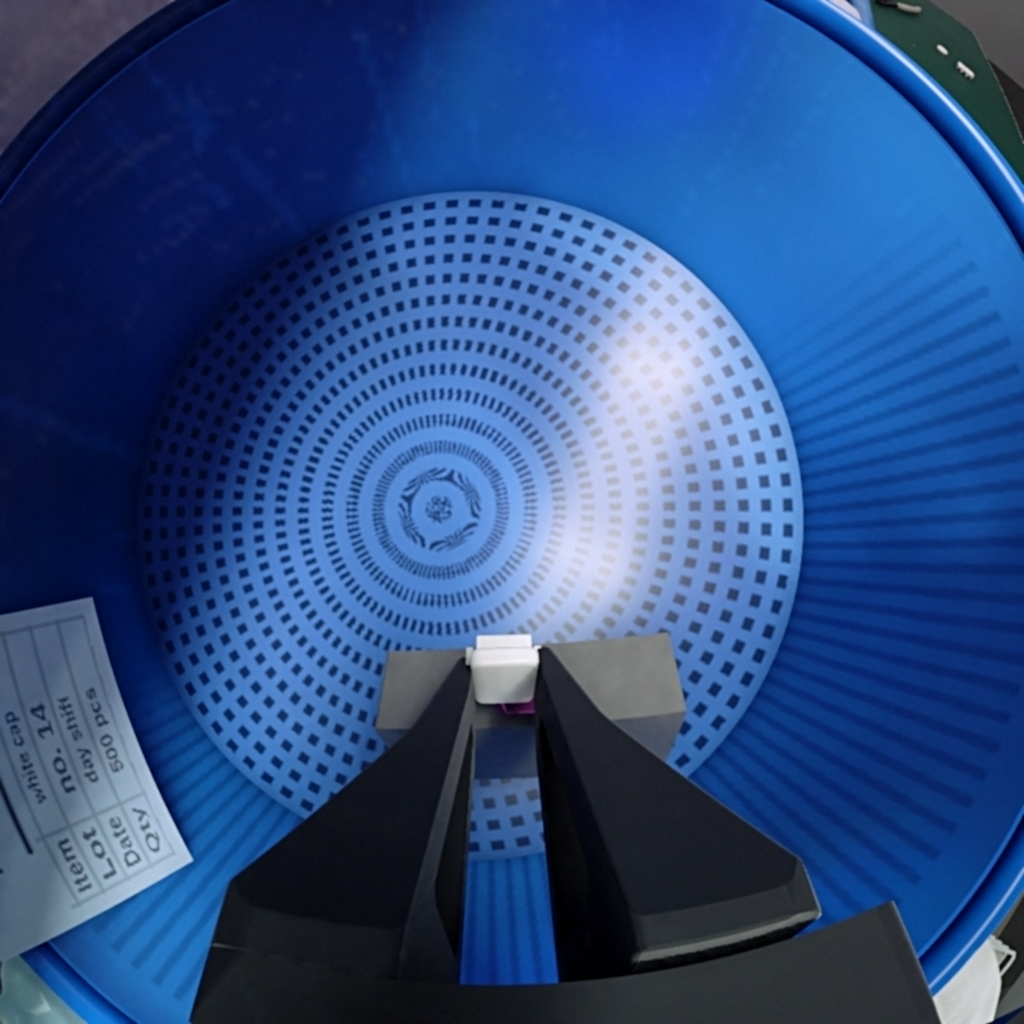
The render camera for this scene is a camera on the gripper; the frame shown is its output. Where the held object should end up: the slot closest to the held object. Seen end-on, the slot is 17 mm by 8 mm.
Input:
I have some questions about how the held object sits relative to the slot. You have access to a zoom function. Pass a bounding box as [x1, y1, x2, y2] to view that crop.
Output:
[390, 610, 590, 810]
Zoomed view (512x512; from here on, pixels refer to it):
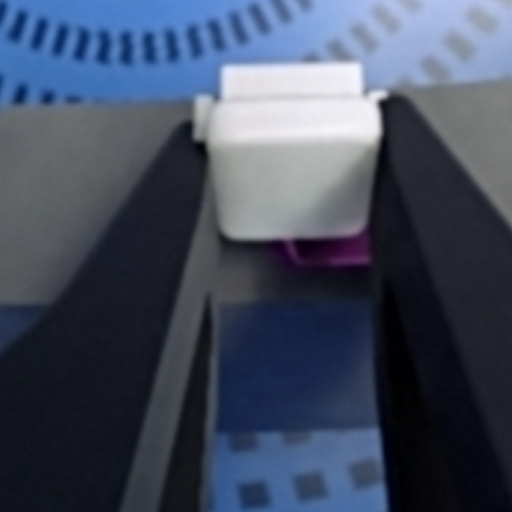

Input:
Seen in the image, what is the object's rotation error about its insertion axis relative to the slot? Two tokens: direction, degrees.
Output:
anticlockwise 2

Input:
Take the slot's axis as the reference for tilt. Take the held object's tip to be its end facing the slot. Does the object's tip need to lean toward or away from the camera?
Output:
It needs to lean toward the camera.

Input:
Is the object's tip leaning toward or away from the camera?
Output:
It's leaning away from the camera.

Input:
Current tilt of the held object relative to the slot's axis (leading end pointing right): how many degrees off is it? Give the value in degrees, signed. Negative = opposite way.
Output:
-5

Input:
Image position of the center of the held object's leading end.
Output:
(291, 207)

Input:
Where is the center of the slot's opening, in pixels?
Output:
(369, 226)

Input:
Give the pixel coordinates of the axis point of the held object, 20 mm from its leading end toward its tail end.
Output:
(292, 119)

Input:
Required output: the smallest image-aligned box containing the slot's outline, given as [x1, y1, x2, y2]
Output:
[281, 186, 457, 265]

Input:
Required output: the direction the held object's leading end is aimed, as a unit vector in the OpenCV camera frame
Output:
[-0.02, 0.66, 0.75]

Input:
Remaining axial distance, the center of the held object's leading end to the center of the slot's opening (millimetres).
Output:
5 mm

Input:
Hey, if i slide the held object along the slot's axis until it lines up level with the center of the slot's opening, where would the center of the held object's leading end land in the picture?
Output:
(297, 231)

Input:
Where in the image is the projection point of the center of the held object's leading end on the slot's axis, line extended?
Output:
(365, 202)
